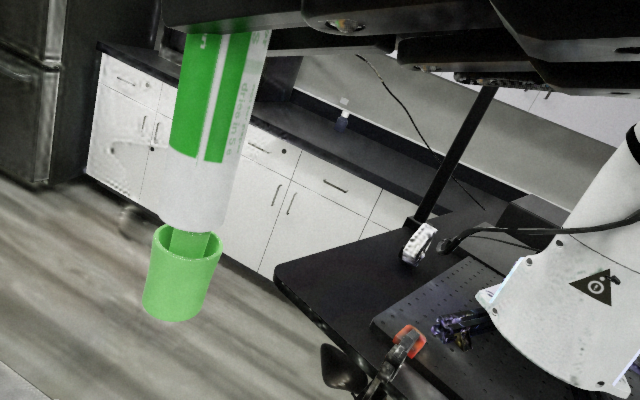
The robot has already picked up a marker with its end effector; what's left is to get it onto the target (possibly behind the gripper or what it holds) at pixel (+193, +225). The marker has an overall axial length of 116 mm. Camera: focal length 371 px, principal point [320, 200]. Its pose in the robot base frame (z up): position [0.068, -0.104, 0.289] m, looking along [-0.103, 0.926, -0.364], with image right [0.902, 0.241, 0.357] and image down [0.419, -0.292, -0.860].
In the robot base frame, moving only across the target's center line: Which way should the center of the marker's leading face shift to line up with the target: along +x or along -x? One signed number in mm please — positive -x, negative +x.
0

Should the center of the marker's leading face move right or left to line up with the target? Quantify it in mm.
1 mm right

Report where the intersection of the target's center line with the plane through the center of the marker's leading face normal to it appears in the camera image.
[196, 215]

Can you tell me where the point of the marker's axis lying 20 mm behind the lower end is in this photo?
[206, 145]

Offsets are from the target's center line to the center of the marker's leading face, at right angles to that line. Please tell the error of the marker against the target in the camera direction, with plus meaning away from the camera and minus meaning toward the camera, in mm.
-2 mm

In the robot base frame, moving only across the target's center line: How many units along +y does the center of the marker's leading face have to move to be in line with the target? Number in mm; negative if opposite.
2

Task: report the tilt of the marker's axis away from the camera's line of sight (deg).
62

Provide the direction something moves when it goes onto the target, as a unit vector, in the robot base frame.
[0.00, 0.00, -1.00]

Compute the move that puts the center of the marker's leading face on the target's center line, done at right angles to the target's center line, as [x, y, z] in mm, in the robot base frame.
[0.4, 2.0, 0.0]

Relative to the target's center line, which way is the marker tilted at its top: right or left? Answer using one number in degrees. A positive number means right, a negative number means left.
-3

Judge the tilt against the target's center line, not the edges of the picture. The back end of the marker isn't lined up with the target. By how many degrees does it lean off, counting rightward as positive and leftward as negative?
-3°

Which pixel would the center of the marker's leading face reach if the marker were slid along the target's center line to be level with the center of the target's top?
[188, 227]

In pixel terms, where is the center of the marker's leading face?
[191, 217]

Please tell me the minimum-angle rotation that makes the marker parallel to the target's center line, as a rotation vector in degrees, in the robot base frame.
[1, 4, 0]

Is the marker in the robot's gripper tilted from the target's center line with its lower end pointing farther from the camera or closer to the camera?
closer
